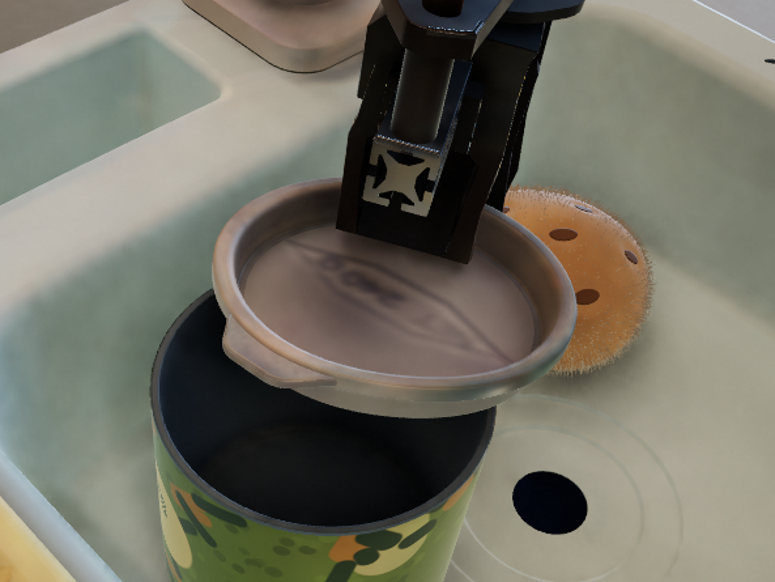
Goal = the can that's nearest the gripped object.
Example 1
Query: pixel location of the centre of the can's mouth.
(326, 382)

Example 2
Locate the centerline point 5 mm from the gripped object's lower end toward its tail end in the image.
(393, 288)

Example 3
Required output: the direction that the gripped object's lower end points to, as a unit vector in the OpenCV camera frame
[-0.16, 0.78, 0.61]

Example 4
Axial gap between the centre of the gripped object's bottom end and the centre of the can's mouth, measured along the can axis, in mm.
10.4 mm

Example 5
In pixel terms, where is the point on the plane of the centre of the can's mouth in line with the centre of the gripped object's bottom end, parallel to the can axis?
(381, 347)

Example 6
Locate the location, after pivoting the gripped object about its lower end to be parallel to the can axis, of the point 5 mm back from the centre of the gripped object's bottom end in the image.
(391, 292)

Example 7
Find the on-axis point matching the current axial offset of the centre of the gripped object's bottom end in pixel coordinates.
(330, 345)

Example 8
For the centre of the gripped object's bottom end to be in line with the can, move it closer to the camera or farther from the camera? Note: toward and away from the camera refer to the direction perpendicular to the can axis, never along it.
closer

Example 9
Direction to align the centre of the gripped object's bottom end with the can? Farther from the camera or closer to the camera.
closer

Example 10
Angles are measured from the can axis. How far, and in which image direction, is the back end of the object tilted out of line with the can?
2° to the right

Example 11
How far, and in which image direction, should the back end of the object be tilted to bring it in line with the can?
2° to the left

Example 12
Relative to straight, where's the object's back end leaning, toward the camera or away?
It's leaning away from the camera.

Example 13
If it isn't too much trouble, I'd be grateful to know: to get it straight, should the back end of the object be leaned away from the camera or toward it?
Toward
